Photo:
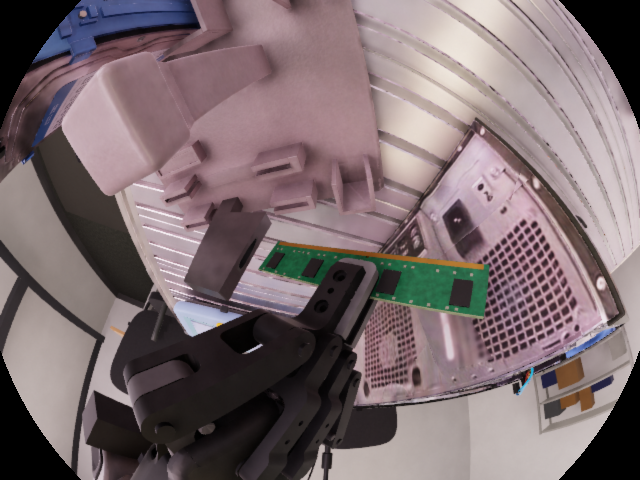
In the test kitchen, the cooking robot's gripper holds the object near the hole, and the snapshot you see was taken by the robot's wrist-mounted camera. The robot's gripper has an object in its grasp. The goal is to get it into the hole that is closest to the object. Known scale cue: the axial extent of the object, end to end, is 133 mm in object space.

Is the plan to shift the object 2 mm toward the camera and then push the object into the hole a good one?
No. That move goes the wrong way. Swing the object's rear end 2.5° up in the image and 14.8° away from the camera, pivoting on its leading end. Move the object 2 mm away from the camera. Then push it straight in.

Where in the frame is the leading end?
(268, 255)

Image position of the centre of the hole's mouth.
(248, 253)

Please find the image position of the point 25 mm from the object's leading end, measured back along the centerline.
(294, 260)

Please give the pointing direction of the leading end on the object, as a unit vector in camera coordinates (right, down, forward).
[-0.79, -0.08, 0.61]

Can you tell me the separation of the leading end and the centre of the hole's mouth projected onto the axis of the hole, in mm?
21

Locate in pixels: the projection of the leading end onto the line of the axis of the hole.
(270, 256)

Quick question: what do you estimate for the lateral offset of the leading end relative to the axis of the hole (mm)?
2
